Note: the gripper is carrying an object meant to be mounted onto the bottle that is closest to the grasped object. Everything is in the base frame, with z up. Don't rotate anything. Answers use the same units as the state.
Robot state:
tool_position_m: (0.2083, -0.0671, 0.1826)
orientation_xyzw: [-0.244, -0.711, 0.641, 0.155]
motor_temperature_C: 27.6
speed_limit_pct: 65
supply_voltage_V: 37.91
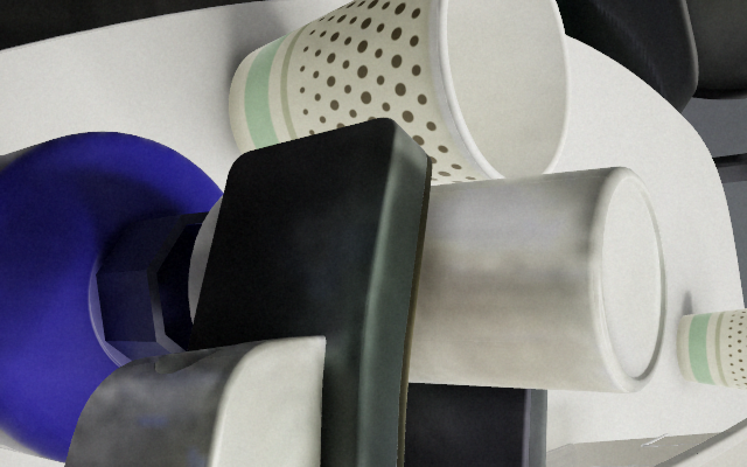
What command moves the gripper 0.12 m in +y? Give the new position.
(0.2083, 0.0529, 0.1826)
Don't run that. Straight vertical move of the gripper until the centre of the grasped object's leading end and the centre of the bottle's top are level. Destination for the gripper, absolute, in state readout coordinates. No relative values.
(0.2083, -0.0671, 0.1743)
